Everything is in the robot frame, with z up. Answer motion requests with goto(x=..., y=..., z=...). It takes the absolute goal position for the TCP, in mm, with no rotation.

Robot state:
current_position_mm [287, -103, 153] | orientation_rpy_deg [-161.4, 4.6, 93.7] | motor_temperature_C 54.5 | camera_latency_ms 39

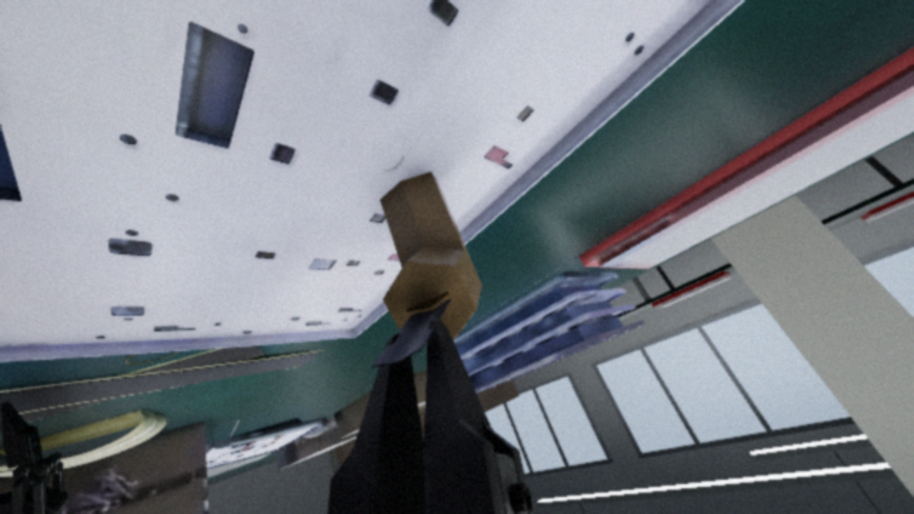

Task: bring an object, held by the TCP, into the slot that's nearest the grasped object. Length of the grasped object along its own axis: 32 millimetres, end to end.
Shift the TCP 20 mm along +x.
goto(x=307, y=-103, z=153)
